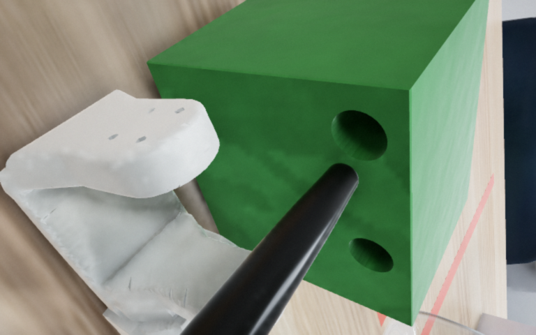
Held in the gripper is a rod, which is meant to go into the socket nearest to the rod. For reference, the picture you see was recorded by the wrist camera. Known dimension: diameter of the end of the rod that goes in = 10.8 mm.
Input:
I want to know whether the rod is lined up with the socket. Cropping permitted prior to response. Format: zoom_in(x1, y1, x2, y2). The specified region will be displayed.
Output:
zoom_in(220, 70, 430, 280)
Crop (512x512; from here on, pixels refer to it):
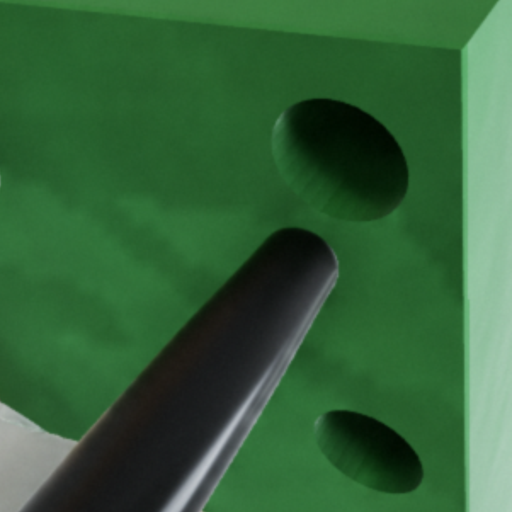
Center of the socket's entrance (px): (337, 162)
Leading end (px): (310, 247)
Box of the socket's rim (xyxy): [271, 98, 408, 221]
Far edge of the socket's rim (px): (307, 203)
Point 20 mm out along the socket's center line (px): (228, 303)
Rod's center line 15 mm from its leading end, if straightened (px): (227, 360)
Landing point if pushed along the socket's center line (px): (342, 204)
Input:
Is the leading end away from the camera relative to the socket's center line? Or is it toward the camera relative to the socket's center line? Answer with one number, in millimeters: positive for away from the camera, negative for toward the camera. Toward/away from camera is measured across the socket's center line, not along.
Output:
+3.9
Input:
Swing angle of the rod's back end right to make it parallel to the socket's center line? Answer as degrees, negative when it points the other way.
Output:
+0.2
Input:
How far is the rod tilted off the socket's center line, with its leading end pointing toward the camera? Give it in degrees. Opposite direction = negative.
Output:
+0.6
